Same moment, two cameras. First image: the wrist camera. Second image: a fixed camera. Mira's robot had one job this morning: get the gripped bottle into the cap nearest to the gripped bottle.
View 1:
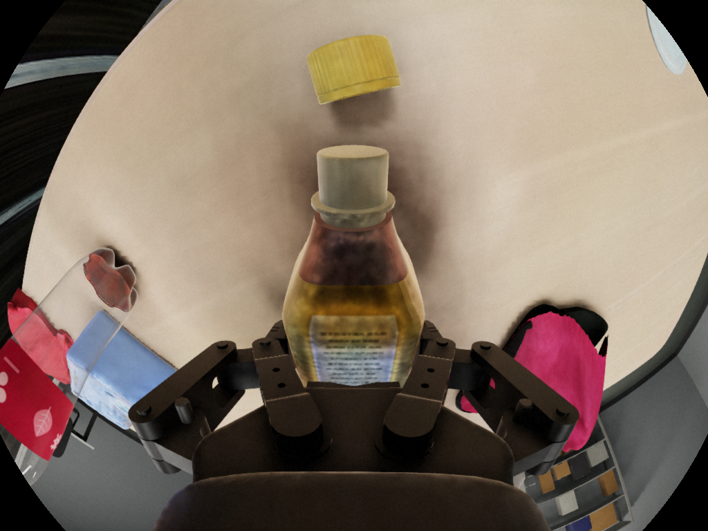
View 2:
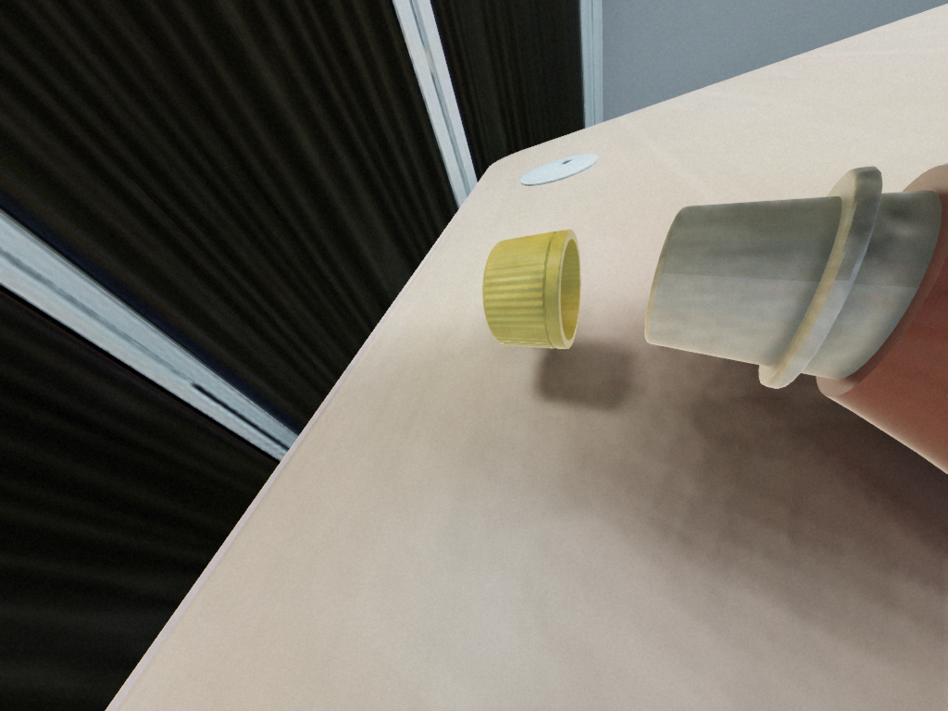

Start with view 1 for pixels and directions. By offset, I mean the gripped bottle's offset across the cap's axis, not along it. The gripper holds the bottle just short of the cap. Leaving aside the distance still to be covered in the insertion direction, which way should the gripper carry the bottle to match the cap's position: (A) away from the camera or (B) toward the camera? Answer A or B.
A

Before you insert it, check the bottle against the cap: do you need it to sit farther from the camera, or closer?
Farther

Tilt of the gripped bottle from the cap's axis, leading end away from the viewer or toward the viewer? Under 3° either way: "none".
none

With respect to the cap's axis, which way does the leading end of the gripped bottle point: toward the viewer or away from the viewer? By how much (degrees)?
toward, 1°
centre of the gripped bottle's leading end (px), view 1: [352, 150]
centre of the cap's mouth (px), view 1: [360, 94]
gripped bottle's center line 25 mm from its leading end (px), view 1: [353, 213]
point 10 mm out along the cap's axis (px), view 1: [367, 119]
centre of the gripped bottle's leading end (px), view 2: [664, 279]
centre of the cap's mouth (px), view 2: [571, 291]
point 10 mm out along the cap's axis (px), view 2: [613, 289]
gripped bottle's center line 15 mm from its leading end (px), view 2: [771, 287]
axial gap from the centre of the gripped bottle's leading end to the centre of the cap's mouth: 19 mm
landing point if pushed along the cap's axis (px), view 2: [563, 285]
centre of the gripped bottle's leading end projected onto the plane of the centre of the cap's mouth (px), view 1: [338, 99]
